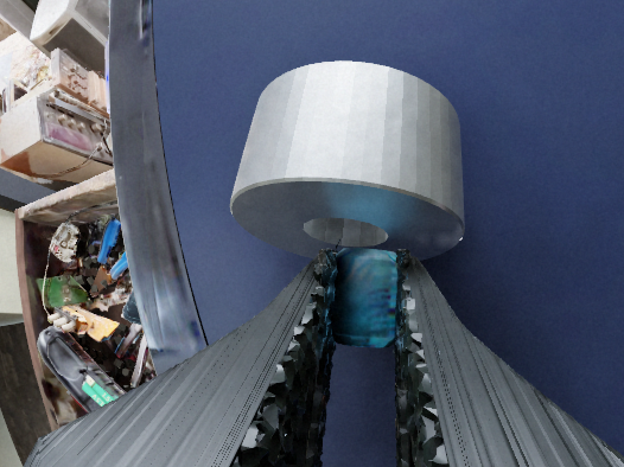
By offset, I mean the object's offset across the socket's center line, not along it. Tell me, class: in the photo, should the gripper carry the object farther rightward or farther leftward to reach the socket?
It should carry it farther leftward.
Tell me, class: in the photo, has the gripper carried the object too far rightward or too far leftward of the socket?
It has carried it too far rightward.
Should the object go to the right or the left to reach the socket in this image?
The left
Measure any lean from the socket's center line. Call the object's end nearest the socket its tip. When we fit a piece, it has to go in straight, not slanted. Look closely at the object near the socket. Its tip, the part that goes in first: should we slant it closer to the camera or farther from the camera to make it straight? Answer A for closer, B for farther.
B
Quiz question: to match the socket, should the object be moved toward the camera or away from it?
Away from it
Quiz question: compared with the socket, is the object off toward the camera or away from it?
Toward it
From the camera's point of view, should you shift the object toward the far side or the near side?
The far side
